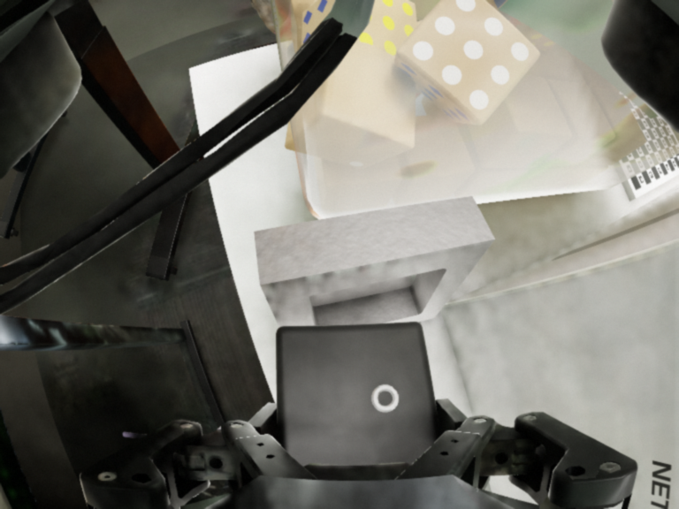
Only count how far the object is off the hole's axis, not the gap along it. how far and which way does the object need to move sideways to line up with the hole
23.2 mm right
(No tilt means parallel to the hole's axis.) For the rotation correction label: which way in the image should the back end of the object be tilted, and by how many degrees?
Right, 7°
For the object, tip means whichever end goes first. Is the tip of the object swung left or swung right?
It's swung right.
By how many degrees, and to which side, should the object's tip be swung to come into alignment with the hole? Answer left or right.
7 degrees, left
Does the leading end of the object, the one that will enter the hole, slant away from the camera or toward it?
away
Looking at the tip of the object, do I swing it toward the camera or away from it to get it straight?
Toward
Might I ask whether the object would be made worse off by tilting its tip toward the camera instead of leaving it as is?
No
